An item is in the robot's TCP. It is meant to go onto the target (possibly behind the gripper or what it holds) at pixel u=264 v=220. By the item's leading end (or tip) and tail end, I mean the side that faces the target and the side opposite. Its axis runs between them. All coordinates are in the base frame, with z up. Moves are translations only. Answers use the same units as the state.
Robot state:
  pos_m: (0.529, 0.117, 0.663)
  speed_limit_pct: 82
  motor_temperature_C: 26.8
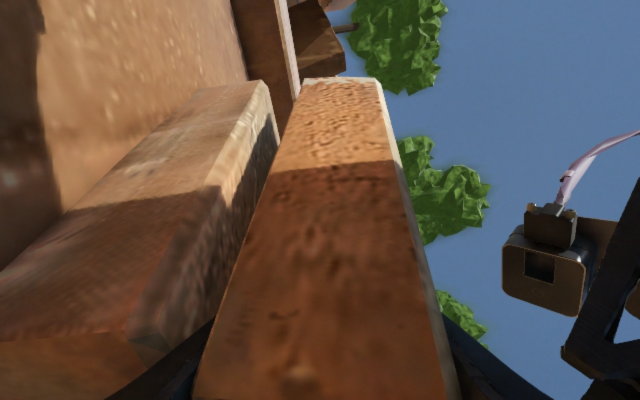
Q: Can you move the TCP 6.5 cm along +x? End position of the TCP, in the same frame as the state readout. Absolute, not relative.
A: (0.594, 0.117, 0.663)
